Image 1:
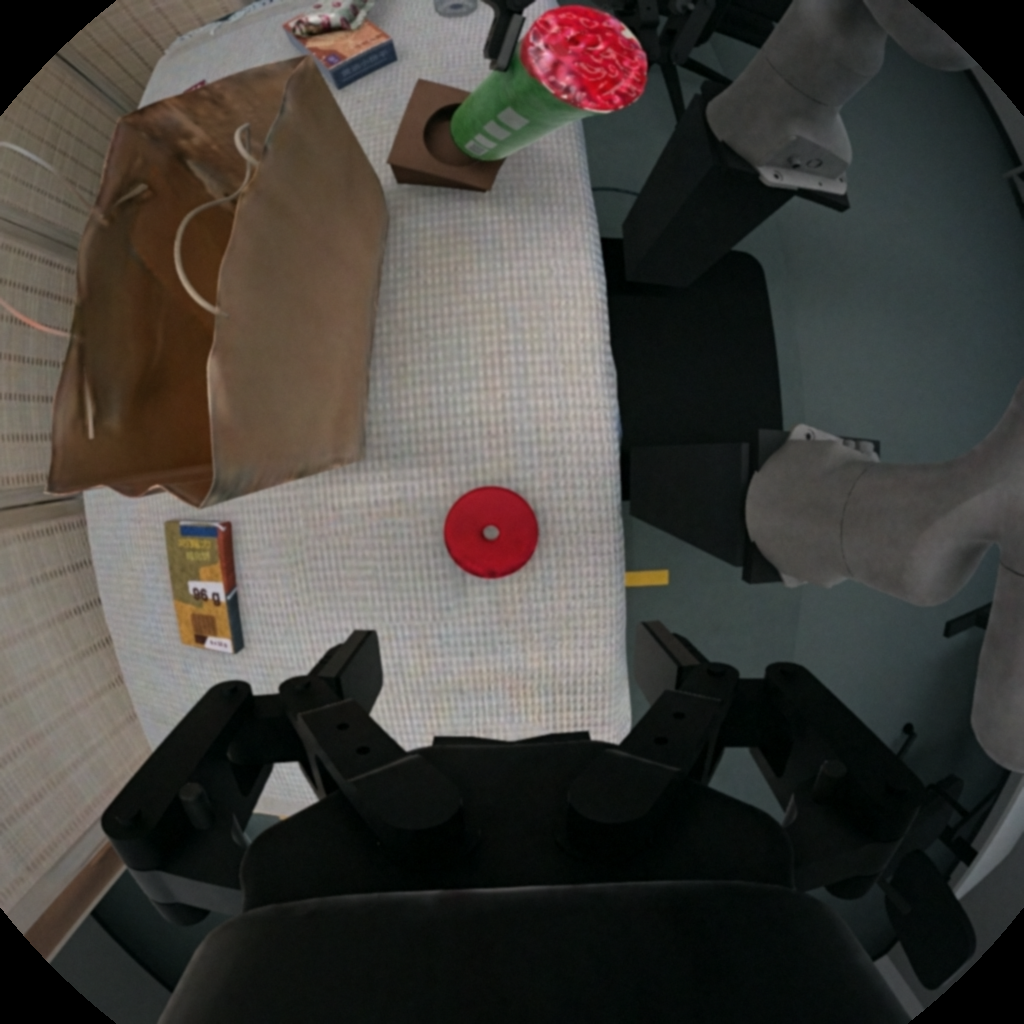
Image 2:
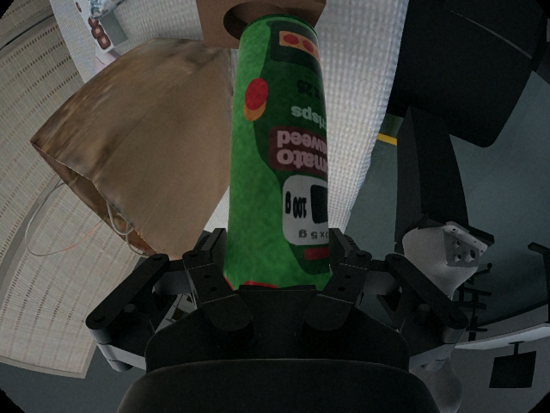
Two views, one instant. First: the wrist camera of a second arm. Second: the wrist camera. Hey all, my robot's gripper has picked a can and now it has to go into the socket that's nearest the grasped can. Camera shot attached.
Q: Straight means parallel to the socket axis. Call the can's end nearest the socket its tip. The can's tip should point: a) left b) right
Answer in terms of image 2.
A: b
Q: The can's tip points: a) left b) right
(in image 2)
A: a
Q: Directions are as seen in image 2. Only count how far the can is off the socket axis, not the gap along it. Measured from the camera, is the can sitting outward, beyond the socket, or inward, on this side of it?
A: Inward
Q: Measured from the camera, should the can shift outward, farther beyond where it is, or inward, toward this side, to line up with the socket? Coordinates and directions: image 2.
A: Outward
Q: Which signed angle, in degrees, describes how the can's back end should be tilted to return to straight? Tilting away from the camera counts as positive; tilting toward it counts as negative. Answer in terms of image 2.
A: +9.9°
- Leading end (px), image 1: (485, 129)
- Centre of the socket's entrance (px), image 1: (459, 134)
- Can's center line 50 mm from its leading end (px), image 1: (501, 117)
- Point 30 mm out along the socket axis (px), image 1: (461, 131)
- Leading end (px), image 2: (279, 41)
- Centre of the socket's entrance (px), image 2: (259, 26)
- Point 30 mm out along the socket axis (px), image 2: (254, 49)
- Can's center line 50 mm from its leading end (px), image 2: (278, 83)
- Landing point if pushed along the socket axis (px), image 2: (282, 23)
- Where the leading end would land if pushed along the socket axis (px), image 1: (482, 132)
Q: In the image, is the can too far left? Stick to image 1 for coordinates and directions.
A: No
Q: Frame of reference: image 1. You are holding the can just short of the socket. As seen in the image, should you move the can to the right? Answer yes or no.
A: No
